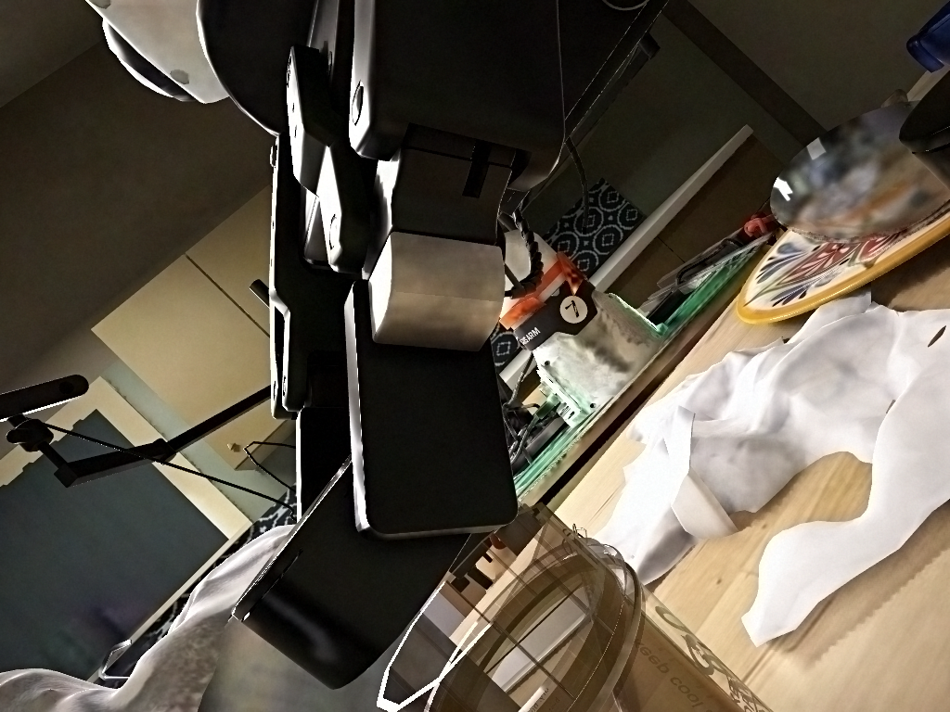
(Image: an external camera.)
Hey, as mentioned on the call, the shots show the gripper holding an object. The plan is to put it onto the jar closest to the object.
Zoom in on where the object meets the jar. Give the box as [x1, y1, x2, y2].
[190, 342, 560, 712]
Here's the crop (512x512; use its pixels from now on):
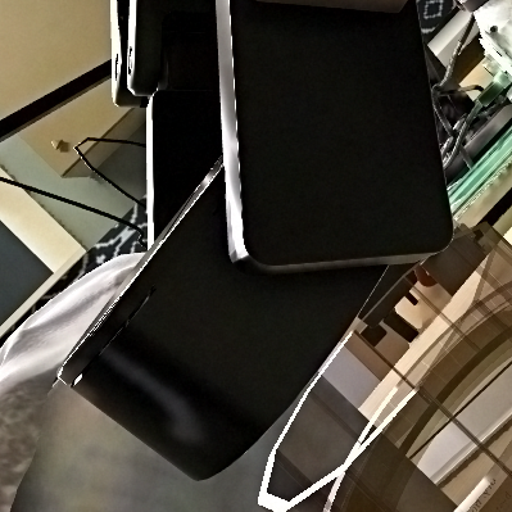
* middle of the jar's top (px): [379, 350]
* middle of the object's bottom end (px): [316, 287]
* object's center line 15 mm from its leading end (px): [223, 218]
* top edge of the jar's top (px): [487, 221]
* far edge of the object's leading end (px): [292, 266]
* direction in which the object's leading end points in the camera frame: [0.78, 0.62, 0.08]
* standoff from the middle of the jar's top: 11 mm
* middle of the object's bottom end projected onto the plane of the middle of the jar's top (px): [379, 349]

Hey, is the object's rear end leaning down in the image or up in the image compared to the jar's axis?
down

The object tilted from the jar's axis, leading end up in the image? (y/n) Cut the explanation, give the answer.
yes

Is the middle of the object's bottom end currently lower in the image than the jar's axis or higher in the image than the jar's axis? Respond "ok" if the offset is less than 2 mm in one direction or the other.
ok

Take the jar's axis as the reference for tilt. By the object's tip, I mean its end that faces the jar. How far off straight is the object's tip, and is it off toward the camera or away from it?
3.7°, away from the camera
